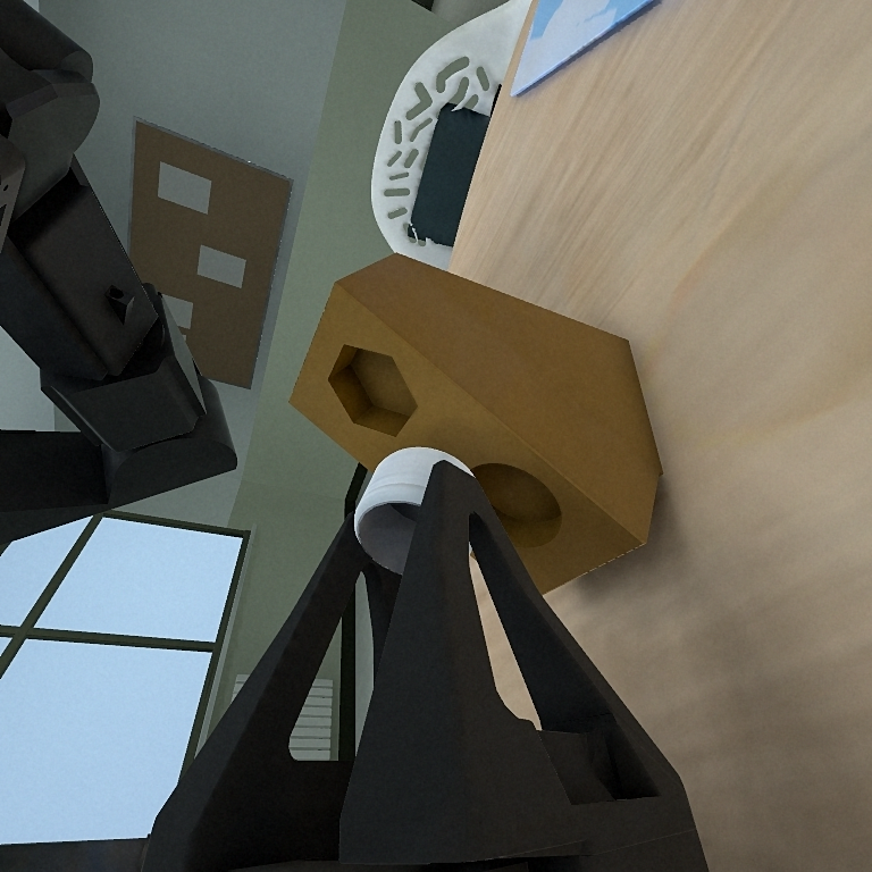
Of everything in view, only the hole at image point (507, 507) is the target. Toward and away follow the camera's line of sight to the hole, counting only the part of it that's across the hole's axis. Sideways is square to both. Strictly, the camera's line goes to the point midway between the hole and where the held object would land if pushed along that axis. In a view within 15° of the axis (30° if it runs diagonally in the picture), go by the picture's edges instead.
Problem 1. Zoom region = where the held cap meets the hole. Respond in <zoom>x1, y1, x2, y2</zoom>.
<zoom>290, 320, 620, 650</zoom>
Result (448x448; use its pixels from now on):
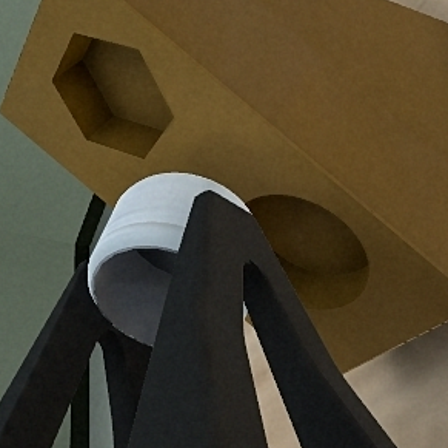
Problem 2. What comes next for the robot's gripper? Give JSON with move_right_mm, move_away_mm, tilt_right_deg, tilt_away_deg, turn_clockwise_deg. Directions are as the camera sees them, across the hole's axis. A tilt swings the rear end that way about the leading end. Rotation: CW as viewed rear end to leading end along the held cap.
{"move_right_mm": 23.9, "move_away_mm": 5.3, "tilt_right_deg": -14, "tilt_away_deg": 6, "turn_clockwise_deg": 0}
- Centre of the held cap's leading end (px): [187, 227]
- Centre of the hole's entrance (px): [295, 254]
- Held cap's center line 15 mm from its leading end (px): [171, 277]
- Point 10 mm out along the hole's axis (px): [280, 283]
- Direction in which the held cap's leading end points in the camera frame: [0.21, -0.57, 0.80]
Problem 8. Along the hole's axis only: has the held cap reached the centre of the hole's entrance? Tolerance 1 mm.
No
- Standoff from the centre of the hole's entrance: 16.0 mm
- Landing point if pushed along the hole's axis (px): [219, 186]
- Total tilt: 15.0°
